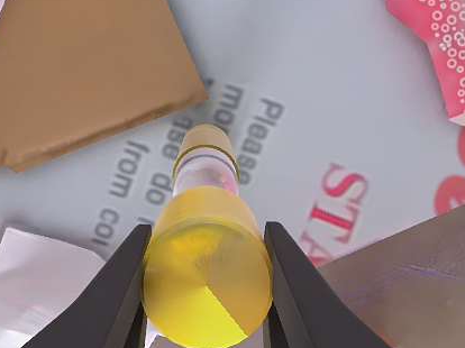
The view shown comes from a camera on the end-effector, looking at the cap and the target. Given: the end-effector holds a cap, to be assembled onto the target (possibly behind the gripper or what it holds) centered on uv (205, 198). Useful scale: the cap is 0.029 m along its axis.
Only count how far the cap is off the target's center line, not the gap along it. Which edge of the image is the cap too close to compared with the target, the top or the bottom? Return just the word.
bottom
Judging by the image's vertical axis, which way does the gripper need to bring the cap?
Up
